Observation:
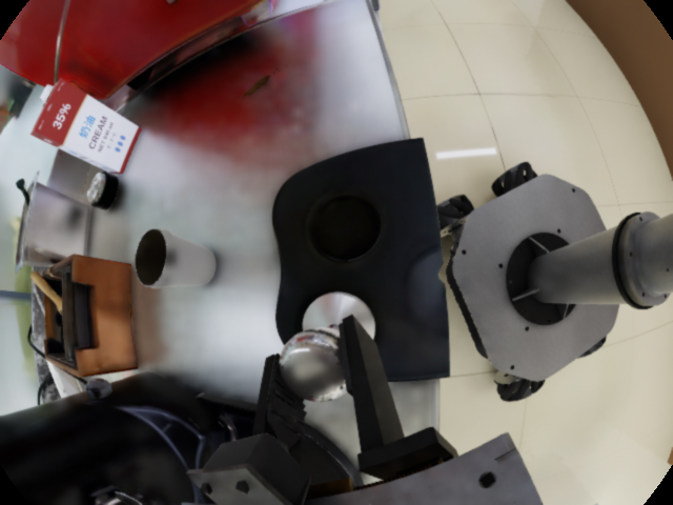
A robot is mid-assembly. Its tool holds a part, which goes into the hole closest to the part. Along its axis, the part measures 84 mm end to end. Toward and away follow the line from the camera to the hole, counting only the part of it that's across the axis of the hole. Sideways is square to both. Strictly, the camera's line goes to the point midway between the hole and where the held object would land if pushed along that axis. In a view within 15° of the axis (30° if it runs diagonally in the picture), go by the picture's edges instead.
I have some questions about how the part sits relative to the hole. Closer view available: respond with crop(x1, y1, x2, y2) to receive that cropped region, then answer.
crop(270, 210, 450, 390)
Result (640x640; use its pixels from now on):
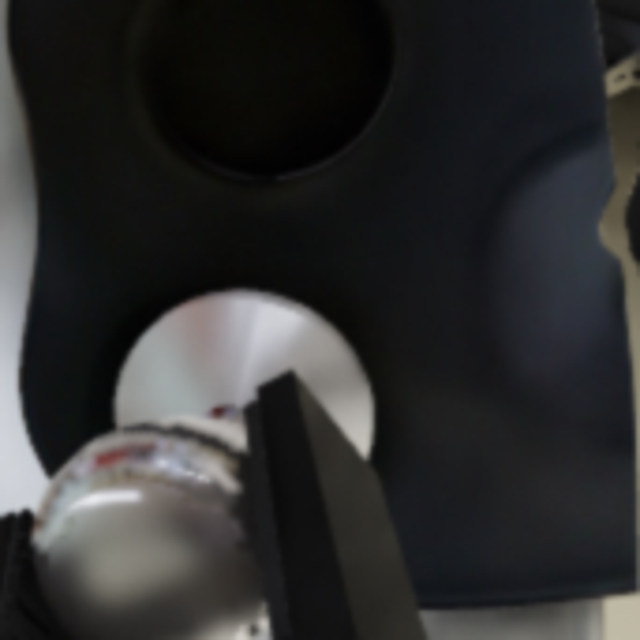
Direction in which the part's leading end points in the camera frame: [0.17, -0.04, 0.98]
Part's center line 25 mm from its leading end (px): (224, 452)
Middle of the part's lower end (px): (244, 415)
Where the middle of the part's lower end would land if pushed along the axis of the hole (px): (254, 411)
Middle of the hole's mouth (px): (215, 428)
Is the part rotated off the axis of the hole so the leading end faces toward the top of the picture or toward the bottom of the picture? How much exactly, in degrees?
13 degrees up
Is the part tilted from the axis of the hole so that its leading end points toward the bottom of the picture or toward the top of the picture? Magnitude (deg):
13 degrees up
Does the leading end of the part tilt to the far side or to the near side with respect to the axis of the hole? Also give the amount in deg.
1 degree to the far side
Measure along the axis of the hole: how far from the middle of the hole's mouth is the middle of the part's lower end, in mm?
Hard to tell at this size: about 0 to 16 mm. A closer look would settle it.
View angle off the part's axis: 20 degrees
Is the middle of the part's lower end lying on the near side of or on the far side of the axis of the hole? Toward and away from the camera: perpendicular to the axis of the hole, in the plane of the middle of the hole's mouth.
Near side
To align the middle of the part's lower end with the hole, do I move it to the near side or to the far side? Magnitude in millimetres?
10.4 mm to the far side
